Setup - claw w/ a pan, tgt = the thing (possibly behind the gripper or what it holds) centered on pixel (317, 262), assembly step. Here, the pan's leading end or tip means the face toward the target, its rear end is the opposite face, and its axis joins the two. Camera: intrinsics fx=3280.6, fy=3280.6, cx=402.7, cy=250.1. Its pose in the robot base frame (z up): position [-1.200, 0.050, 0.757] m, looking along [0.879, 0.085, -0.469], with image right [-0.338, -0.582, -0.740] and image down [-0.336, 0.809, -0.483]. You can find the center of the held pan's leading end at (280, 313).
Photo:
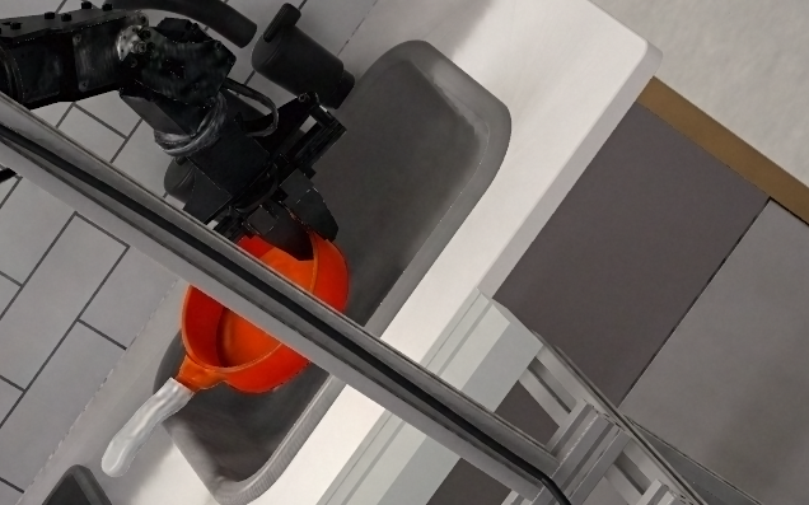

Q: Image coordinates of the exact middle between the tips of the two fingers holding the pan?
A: (318, 239)
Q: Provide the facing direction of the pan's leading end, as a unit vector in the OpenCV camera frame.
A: [0.61, 0.46, 0.65]
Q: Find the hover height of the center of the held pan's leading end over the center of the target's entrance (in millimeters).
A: 10.5 mm
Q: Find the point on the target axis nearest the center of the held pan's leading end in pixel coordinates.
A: (302, 252)
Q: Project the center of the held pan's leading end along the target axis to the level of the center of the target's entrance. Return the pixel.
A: (296, 323)
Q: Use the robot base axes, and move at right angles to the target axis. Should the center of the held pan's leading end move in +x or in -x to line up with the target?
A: +x
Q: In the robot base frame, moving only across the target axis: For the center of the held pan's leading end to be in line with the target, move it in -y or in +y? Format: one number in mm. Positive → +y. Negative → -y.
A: -29.5
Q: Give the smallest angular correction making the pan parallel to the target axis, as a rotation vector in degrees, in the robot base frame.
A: [-4, 12, 0]
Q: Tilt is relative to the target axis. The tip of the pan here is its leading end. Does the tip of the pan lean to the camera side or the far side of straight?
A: It leans to the far side, by 13°.
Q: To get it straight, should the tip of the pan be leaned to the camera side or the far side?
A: Lean it 13° to the camera side.
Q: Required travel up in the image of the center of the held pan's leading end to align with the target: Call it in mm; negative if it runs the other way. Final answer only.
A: 31.8
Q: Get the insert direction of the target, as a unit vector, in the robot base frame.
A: [0.00, 0.00, -1.00]
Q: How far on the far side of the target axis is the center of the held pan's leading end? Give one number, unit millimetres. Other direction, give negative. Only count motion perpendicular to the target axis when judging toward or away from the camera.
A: -16.3
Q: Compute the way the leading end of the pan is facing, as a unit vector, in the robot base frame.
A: [0.21, 0.07, -0.97]
